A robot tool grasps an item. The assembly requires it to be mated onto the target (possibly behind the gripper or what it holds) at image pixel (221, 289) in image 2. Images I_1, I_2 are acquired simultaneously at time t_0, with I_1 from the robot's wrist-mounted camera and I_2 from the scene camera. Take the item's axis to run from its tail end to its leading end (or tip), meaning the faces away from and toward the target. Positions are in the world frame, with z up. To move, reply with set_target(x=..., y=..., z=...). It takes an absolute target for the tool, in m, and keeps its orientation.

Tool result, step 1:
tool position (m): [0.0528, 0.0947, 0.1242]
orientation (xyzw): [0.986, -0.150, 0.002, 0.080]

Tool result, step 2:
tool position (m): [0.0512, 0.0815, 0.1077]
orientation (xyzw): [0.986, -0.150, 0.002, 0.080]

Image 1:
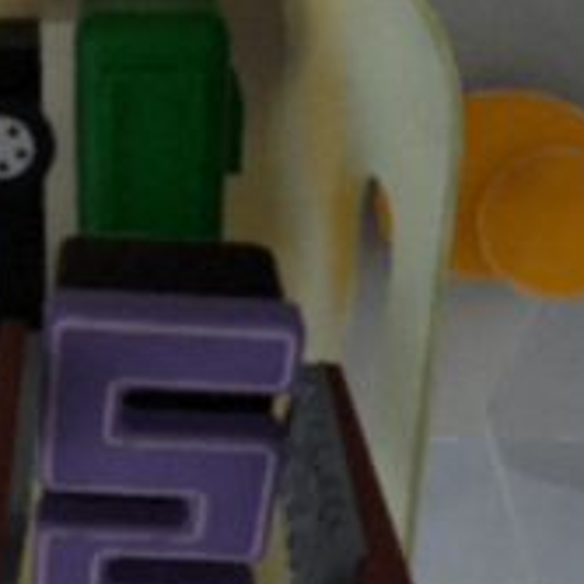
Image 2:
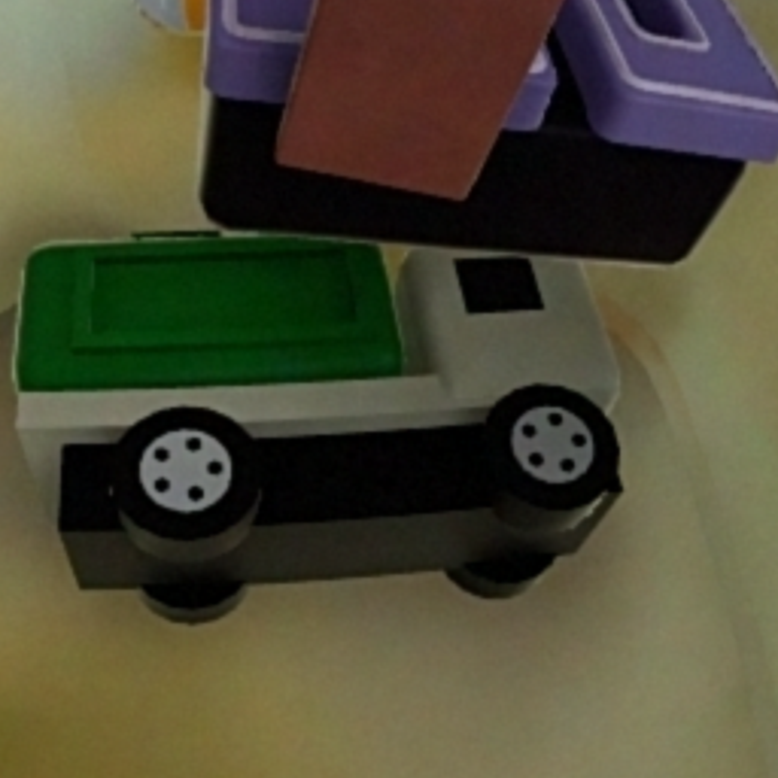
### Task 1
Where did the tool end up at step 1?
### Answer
[0.0528, 0.0947, 0.1242]

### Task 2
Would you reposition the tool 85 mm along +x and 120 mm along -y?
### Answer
set_target(x=0.1362, y=-0.0385, z=0.1077)

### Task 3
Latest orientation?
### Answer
[0.986, -0.150, 0.002, 0.080]

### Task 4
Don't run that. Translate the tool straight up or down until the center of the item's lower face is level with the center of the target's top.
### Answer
set_target(x=0.0512, y=0.0815, z=0.0814)
